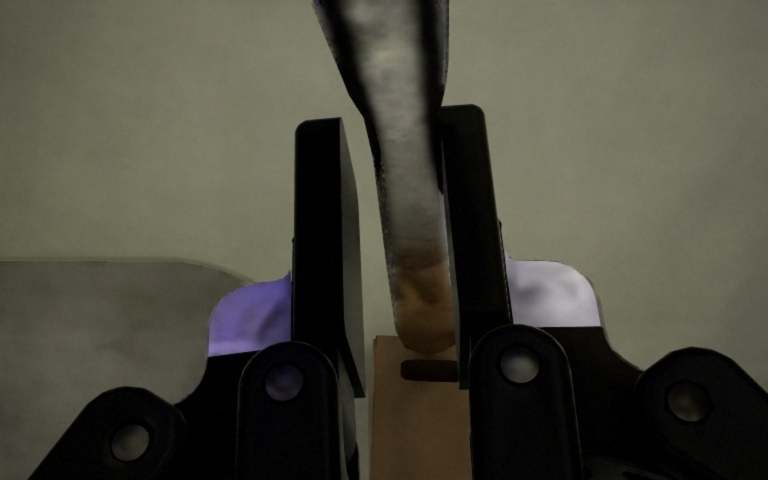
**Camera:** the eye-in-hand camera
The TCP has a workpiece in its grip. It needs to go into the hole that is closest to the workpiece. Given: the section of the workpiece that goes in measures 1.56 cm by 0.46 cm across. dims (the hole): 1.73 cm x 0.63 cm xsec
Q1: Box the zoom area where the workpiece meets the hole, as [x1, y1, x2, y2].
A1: [300, 210, 550, 460]
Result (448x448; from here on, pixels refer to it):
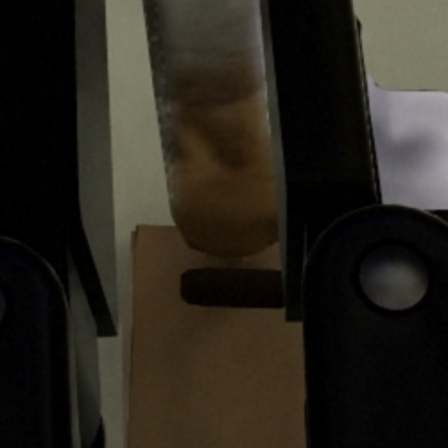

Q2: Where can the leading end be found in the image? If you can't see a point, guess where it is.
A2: (236,247)

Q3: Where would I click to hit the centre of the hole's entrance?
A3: (241,288)

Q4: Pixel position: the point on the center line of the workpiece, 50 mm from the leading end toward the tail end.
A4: (218,111)

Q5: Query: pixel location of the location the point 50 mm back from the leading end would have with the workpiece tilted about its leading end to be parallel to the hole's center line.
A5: (261,25)

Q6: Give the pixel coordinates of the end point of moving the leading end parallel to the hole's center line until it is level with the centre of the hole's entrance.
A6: (235,260)

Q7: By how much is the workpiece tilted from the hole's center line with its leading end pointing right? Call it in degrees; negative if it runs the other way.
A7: +4

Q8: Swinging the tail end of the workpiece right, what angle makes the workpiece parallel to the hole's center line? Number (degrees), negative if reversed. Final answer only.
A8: +4

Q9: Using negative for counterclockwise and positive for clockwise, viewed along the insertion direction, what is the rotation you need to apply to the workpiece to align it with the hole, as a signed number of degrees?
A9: +5°

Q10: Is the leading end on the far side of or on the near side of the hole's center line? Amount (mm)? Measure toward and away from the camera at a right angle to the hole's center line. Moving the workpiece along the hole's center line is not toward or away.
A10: Far side, 4.3 mm

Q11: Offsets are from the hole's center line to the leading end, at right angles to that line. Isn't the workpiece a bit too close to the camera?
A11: No

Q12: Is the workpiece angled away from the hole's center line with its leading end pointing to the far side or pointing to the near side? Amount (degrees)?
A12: Far side, 14 deg

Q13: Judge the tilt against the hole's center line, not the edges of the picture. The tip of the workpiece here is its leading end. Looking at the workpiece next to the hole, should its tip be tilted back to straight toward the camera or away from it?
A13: Its tip should be tilted back toward the camera.

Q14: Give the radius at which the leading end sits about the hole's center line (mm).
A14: 4.6 mm
